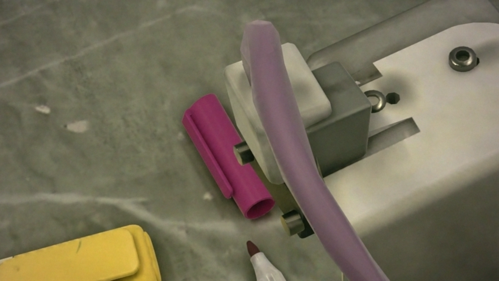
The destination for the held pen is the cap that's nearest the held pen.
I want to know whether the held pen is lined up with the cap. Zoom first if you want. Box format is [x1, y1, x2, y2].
[190, 151, 320, 281]
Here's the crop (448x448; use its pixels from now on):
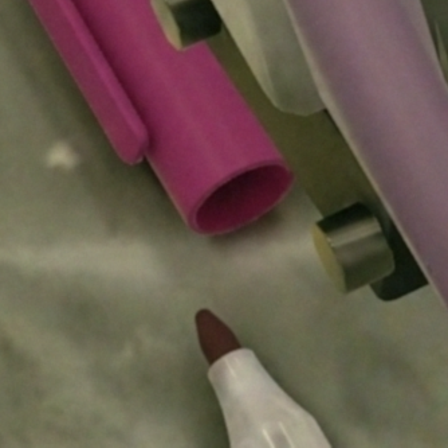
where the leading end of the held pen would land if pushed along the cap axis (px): (157, 236)
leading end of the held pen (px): (200, 310)
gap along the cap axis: 8.1 mm
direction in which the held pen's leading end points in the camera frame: [-0.46, -0.77, 0.44]
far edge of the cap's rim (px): (253, 217)
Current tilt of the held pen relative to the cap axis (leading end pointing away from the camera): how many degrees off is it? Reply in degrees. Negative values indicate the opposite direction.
-1
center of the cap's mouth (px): (242, 197)
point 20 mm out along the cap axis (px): (349, 381)
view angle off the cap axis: 65°
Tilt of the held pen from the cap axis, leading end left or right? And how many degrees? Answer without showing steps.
0°
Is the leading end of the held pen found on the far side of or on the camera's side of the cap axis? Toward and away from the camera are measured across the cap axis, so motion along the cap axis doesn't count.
camera's side
